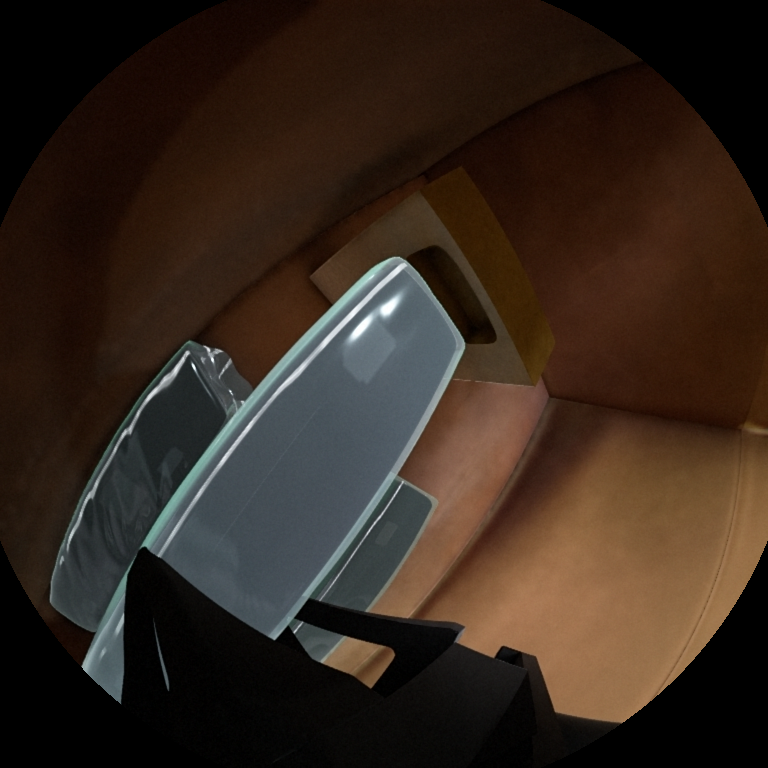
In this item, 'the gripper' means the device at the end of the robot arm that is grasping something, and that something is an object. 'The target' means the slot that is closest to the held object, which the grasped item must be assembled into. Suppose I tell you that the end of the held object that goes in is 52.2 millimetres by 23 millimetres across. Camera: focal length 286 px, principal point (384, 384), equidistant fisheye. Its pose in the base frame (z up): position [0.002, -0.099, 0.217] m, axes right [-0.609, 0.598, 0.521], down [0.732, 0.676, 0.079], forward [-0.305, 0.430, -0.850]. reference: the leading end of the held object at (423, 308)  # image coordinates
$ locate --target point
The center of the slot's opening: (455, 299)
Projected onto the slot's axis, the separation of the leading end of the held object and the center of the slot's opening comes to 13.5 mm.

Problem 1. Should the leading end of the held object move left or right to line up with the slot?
right

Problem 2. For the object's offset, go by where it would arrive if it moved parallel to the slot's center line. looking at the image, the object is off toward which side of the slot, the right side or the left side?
the left side

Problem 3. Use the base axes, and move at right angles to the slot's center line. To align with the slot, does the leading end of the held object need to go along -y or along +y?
+y

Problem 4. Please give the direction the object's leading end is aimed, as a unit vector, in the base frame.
[-1.00, -0.02, -0.07]

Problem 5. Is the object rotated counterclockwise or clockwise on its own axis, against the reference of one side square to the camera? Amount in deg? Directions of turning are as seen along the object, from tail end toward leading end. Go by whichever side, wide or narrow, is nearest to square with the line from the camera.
24° clockwise

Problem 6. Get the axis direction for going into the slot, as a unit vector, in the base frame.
[-1.00, 0.00, 0.00]

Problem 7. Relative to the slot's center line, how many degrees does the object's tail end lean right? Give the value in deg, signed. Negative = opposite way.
3

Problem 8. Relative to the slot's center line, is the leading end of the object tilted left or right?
left

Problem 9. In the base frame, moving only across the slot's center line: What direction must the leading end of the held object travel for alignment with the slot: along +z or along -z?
+z

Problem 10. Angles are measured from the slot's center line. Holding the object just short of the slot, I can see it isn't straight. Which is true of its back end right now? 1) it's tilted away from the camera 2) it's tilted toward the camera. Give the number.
2

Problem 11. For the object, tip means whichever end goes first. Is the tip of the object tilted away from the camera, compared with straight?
Yes

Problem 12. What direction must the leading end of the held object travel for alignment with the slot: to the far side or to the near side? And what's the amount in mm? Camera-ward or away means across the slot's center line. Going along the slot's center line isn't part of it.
2.5 mm to the near side

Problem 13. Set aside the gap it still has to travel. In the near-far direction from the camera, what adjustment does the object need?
Move it nearer the camera.

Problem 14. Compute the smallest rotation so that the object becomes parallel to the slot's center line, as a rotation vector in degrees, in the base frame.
[0, 4, -1]

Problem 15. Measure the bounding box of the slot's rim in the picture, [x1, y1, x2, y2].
[406, 245, 495, 344]

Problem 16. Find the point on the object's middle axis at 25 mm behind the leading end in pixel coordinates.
(390, 349)

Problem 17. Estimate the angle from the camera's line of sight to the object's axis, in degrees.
53

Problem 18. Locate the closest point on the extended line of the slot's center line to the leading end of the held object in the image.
(439, 318)

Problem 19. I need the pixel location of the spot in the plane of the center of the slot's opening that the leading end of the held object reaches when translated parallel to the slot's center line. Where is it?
(439, 290)
